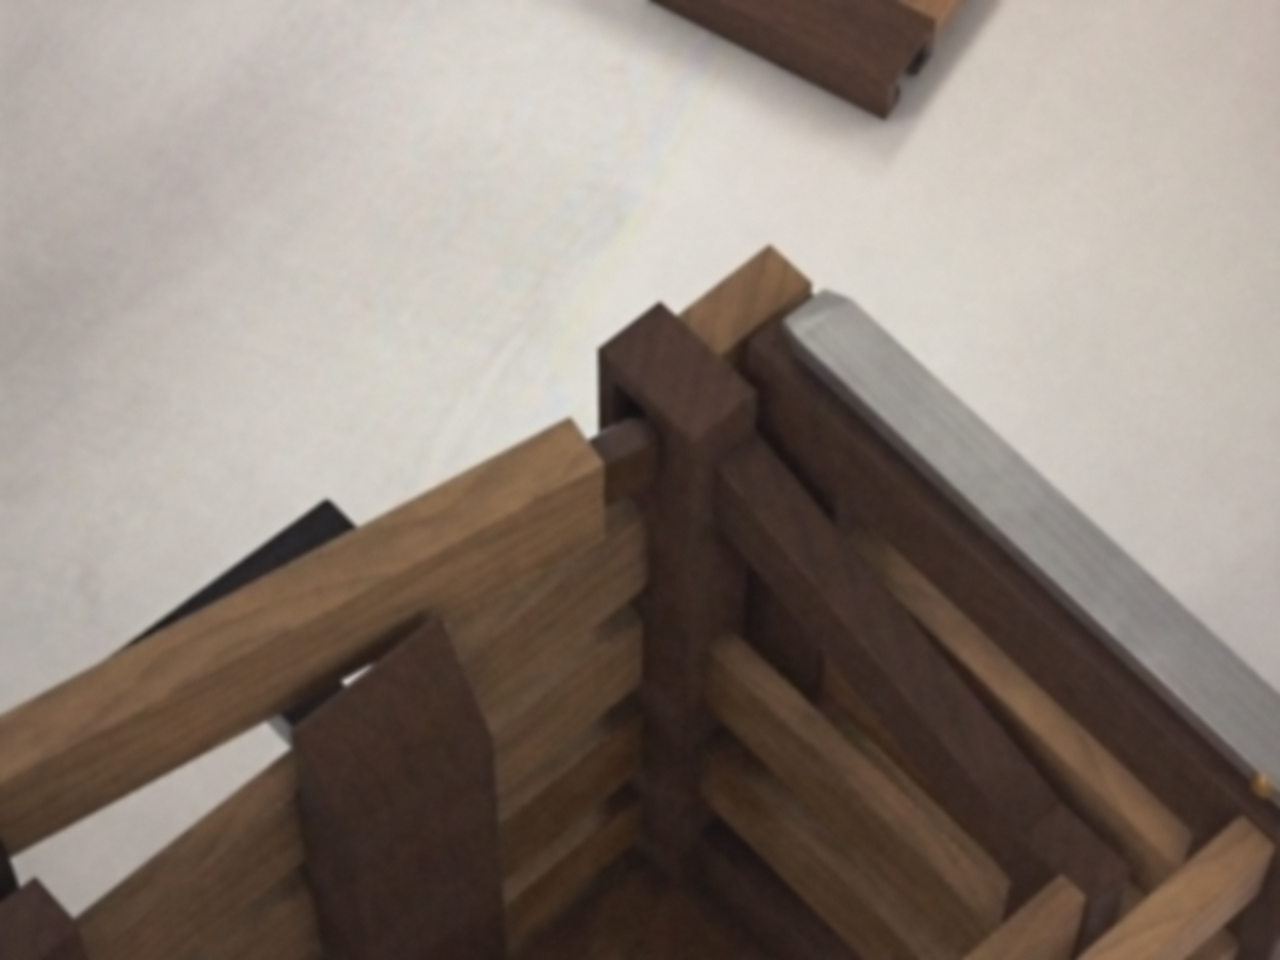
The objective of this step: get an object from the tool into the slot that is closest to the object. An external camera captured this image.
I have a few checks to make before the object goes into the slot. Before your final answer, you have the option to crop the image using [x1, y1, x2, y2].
[390, 270, 810, 690]
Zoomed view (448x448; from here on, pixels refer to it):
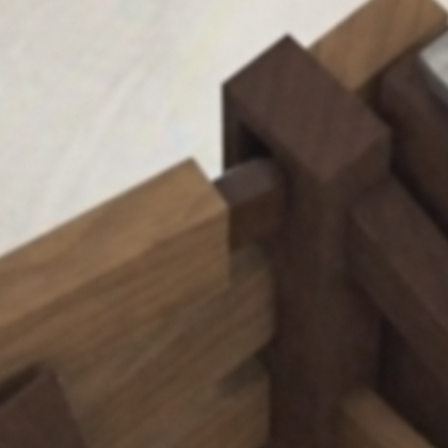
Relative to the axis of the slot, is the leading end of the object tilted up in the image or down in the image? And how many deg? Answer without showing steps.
down, 10 degrees
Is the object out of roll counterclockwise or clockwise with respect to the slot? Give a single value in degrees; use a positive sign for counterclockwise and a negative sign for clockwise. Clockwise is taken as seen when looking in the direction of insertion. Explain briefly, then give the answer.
Across its leading end, its midline runs from (270, 174) to (287, 199)
Matched to the slot, that would run from (270, 174) to (287, 199)
So it's rolled about 0°
=> 0
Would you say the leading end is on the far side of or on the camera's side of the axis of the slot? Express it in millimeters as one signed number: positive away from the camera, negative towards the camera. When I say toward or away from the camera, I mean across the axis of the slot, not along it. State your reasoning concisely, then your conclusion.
Leading end at (278, 186), slot at (255, 164)
Gap along the axis ≈ 0.7 mm
Pushed straight in, it lands at (283, 183)
Its miss has a component of 10.4 px towards the camera
Scale that way ≈ 2.61 px/mm
Offset = 10.4 / 2.61 = 4.0 mm
=> -4.0
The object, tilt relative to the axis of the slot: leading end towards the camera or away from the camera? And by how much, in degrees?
towards, 4 degrees
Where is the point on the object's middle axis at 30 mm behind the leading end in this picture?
(78, 293)
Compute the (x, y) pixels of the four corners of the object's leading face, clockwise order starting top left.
(270, 152), (288, 177), (287, 220), (269, 195)
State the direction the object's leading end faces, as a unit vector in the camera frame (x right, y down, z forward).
[0.85, -0.45, 0.26]
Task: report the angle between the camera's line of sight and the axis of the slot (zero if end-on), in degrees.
70 degrees
